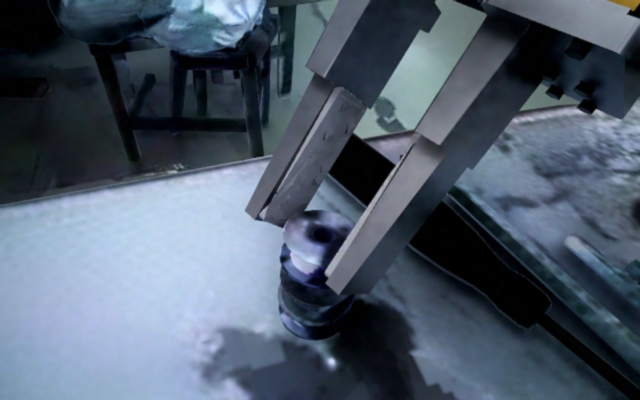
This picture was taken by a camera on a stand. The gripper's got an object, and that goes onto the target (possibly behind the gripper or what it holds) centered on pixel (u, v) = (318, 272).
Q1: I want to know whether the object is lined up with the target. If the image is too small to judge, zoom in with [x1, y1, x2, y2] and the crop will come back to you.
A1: [240, 170, 410, 340]
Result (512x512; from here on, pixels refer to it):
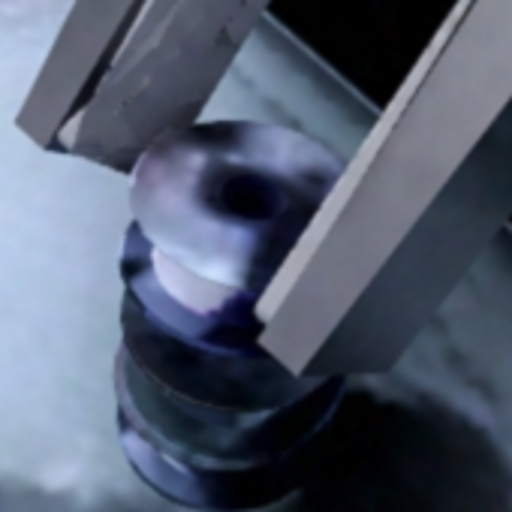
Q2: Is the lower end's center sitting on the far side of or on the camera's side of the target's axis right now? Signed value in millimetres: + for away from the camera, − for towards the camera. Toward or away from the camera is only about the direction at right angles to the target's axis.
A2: 0
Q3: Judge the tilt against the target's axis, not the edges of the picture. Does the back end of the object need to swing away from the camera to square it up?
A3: No
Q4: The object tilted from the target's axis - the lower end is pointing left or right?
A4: Left
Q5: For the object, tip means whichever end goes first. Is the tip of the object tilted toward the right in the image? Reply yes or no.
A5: no
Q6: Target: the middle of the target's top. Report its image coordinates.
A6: [237, 308]
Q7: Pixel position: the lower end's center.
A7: [237, 270]
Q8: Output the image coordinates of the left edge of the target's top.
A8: [120, 304]
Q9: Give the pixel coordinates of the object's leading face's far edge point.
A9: [238, 190]
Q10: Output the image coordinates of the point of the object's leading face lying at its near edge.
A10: [236, 360]
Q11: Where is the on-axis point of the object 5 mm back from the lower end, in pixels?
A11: [246, 230]
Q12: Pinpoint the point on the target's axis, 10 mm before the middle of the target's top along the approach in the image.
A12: [240, 242]
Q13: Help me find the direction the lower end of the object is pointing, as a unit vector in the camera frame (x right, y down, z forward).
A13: [-0.16, 0.78, 0.60]
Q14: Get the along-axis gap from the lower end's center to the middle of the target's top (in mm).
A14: 5 mm
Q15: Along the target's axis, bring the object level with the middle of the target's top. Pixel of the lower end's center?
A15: [236, 304]
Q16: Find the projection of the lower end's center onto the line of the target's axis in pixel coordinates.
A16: [239, 274]
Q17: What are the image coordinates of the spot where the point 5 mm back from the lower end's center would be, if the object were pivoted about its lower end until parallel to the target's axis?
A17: [239, 235]
